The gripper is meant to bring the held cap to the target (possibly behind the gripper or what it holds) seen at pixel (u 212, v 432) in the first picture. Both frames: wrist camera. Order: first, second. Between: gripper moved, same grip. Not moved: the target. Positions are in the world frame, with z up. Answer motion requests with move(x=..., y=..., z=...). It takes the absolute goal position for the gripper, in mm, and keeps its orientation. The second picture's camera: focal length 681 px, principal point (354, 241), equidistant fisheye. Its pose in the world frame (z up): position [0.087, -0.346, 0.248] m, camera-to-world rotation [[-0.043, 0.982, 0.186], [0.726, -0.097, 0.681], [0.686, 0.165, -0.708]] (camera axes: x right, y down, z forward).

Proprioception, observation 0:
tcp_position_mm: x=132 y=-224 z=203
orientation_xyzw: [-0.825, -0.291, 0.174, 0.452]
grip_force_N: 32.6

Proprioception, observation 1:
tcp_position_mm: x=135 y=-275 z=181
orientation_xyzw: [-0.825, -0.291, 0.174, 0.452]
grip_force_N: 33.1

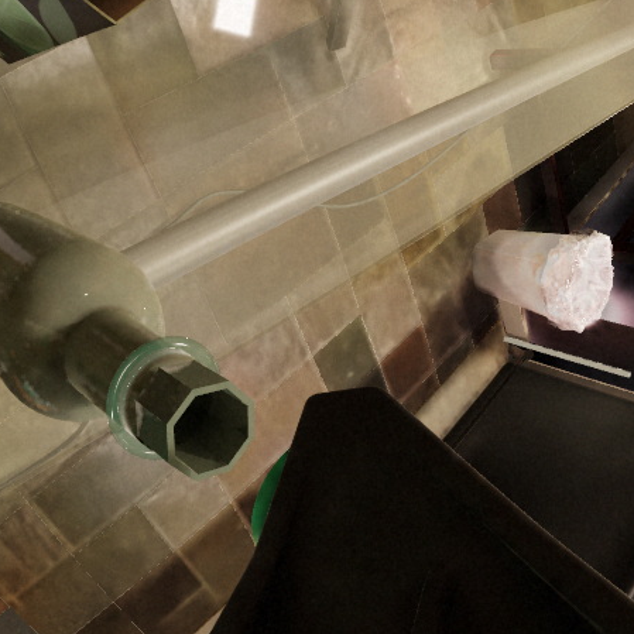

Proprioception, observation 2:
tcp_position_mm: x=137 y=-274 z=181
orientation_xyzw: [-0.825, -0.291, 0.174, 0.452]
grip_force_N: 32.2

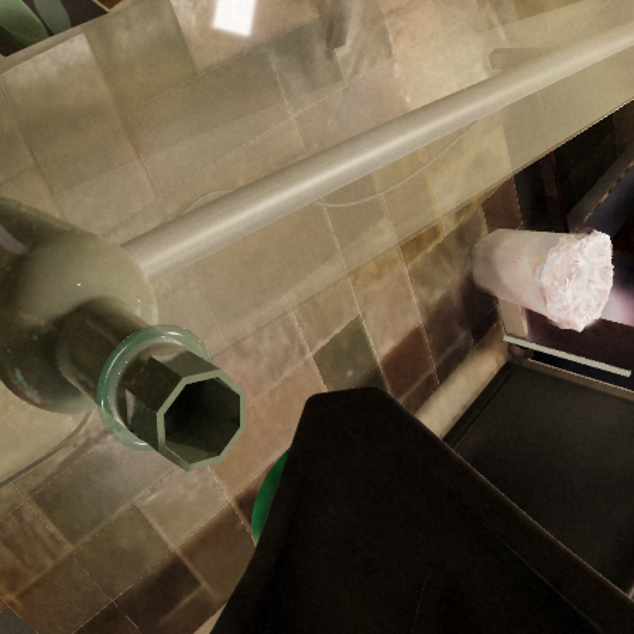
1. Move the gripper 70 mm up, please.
move(x=137, y=-274, z=251)
